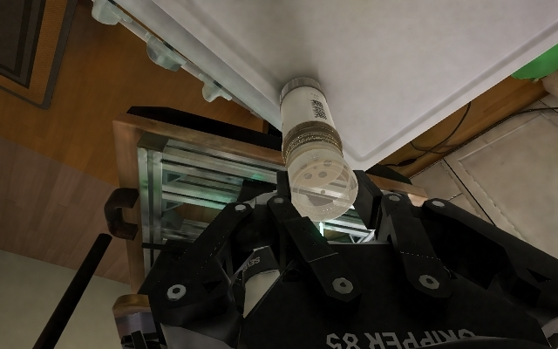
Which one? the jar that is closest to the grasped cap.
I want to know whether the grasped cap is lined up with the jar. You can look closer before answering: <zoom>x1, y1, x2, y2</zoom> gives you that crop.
<zoom>270, 130, 380, 240</zoom>
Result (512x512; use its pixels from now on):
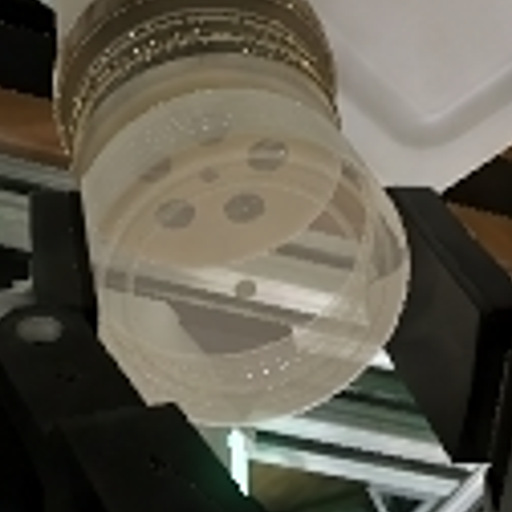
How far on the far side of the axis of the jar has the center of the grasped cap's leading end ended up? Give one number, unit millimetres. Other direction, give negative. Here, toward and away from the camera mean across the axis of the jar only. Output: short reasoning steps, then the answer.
Leading end at (221, 231), jar at (209, 176)
Gap along the axis ≈ 7.4 mm
Pushed straight on, it lands at (214, 197)
Its miss has a component of 21.6 px away from the camera
Scale that way ≈ 4.99 px/mm
Offset = 21.6 / 4.99 = 4.3 mm
=> 4.3
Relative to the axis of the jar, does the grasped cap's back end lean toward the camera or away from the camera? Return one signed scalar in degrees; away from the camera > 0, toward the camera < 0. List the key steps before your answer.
If it were straight, the grasped cap would be seen about 44° from end-on
It's seen about 28° from end-on
Its back end leans 44 - 28 = 16° toward the camera, so its leading end points away from the camera
=> -16
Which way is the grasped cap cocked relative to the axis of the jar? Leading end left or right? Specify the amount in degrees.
5 degrees left
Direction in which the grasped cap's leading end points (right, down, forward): [-0.04, -0.42, 0.91]
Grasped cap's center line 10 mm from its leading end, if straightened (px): (231, 281)
